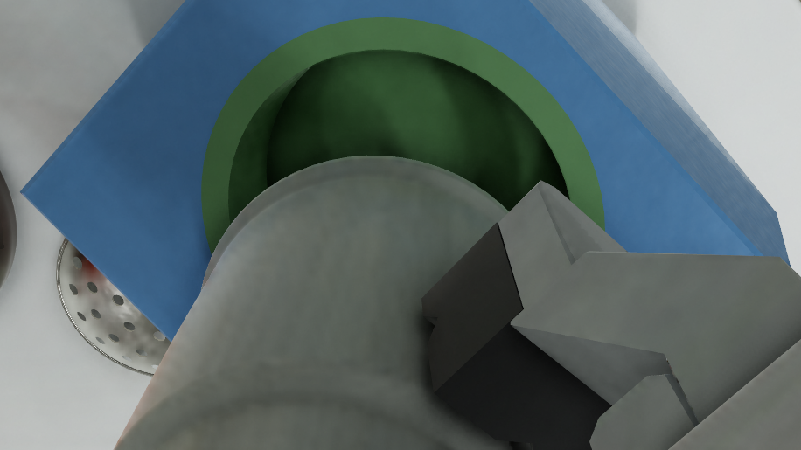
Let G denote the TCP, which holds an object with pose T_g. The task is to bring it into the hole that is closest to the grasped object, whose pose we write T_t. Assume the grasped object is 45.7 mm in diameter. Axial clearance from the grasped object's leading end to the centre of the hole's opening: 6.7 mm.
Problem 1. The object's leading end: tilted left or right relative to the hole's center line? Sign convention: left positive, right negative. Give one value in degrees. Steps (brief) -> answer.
Leading end at [378, 325]
20 mm back along its center line: [360, 400]
If it were straight, that would be at [329, 407]
The difference has a component of 30.5 px right
At about 8.74 px/mm, that's 30.5 / 8.74 = 3.5 mm
Its rear end leans asin(3.5 / 20) = 10° that way, so its leading end points left
=> 10
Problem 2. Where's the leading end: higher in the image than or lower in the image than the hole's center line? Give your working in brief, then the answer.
Leading end at [378, 325], hole at [394, 225]
Gap along the axis ≈ 6.7 mm
Pushed straight in, it lands at [392, 302]
Its miss has a component of 77.5 px toward the bottom of the picture
Scale that way ≈ 6.86 px/mm
Offset = 77.5 / 6.86 = 11.3 mm
=> Lower
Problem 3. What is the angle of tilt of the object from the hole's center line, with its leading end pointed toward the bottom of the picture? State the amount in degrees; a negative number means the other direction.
3
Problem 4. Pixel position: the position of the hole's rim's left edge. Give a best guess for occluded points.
[228, 210]
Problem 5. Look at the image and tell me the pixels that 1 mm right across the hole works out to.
7.4
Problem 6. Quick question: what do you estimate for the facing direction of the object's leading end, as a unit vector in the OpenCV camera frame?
[0.06, -0.29, 0.95]
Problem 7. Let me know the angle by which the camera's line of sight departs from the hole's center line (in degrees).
26
